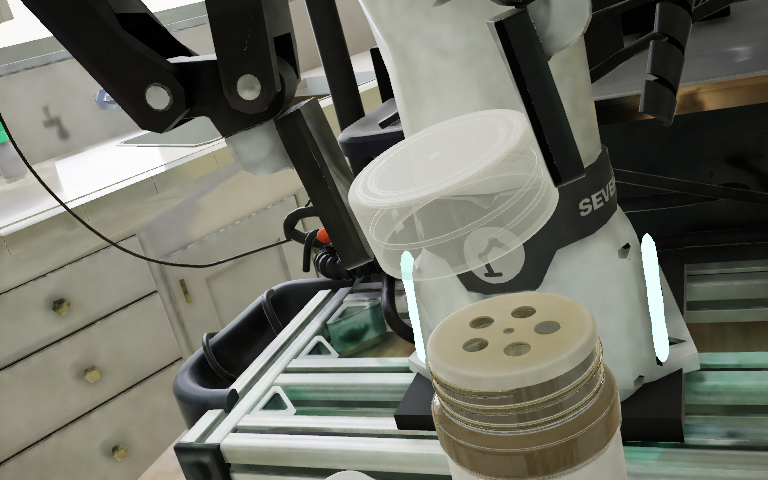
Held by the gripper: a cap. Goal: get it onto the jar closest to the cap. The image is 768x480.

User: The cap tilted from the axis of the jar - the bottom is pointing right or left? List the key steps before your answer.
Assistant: Bottom at (465, 223)
10 mm back along its center line: (449, 186)
If it were straight, that would be at (456, 182)
The difference has a component of 7.6 px left
At about 4.47 px/mm, that's 7.6 / 4.47 = 1.7 mm
Its top leans asin(1.7 / 10) = 10° that way, so its bottom points right
So: Right

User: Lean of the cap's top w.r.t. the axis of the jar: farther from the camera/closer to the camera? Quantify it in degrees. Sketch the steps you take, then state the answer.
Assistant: If it were straight, the cap would be seen about 70° from end-on
It's seen about 65° from end-on
Its top leans 70 - 65 = 5° closer to the camera, so its bottom points farther from the camera
So: Closer, 5°

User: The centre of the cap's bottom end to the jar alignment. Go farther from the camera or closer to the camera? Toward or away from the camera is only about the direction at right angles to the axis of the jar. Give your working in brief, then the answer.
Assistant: Bottom at (465, 223), jar at (508, 330)
Gap along the axis ≈ 25.7 mm
Pushed straight on, it lands at (487, 320)
Its miss has a component of 13.0 px farther from the camera
Scale that way ≈ 2.0 px/mm
Offset = 13.0 / 2.0 = 6.5 mm
So: Closer

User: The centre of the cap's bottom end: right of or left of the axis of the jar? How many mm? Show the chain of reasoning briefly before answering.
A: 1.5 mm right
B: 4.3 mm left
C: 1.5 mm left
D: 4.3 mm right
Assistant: Bottom at (465, 223), jar at (508, 330)
Gap along the axis ≈ 25.7 mm
Pushed straight on, it lands at (487, 320)
Its miss has a component of 18.1 px left
Scale that way ≈ 4.25 px/mm
Offset = 18.1 / 4.25 = 4.3 mm
So: B
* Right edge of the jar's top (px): (594, 312)
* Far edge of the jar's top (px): (499, 293)
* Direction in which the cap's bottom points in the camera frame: [0.41, 0.82, 0.40]
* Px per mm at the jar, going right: 4.3
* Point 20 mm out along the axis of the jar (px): (491, 252)
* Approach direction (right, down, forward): [0.25, 0.91, 0.34]
